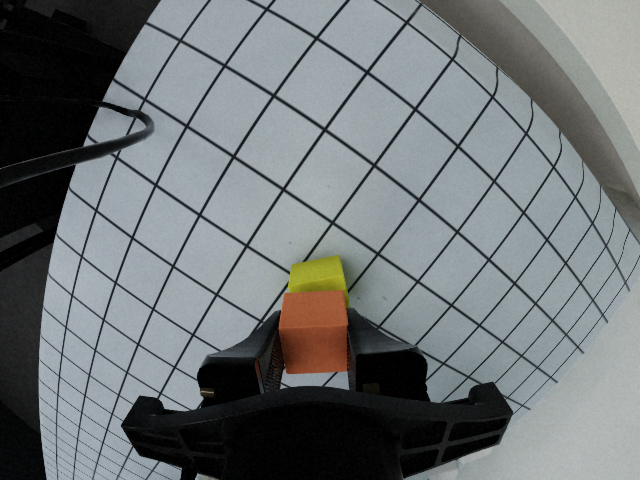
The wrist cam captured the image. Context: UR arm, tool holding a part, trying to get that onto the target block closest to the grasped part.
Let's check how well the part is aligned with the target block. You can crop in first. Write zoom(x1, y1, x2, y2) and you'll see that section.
zoom(240, 240, 400, 400)
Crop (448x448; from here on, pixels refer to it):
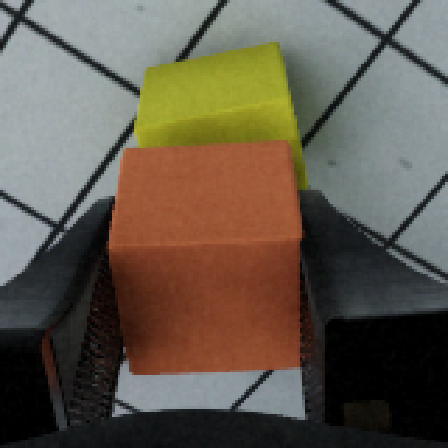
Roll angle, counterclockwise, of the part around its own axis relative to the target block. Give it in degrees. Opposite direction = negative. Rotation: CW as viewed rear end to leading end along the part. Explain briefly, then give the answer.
Across its leading end, its midline runs from [131, 211] to [291, 203]
Matched to the target block, that would run from [133, 221] to [290, 193]
So it's rolled about 9° clockwise
Answer: -9
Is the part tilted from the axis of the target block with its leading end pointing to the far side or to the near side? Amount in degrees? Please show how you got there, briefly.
If it were straight, the part would be seen about 32° from end-on
It's seen about 36° from end-on
Its rear end leans 36 - 32 = 4° to the far side, so its leading end points to the near side
Answer: 4° to the near side
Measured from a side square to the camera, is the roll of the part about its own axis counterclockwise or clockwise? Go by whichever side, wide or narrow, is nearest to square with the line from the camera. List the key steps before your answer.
Across its leading end, its midline runs from [131, 211] to [291, 203]
Square to the camera, that would run from [130, 207] to [291, 207]
So it's rolled about 4° counterclockwise
Answer: Counterclockwise
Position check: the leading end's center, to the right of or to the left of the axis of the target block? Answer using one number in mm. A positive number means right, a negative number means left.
-3.9
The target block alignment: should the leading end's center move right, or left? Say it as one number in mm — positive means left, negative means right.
-3.9
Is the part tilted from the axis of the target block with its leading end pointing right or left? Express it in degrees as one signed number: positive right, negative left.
0
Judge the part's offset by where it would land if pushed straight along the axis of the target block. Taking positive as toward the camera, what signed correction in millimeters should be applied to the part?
+3.5 mm
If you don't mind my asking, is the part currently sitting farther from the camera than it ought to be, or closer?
farther
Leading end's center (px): [211, 208]
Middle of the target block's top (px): [228, 183]
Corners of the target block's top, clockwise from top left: [132, 129], [291, 96], [319, 232], [171, 260]
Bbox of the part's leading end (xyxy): [122, 137, 292, 270]
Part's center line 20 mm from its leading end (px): [211, 268]
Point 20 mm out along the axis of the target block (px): [231, 233]
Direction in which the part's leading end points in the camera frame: [-0.01, -0.39, 0.92]
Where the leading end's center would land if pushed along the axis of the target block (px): [211, 197]
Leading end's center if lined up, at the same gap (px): [229, 193]
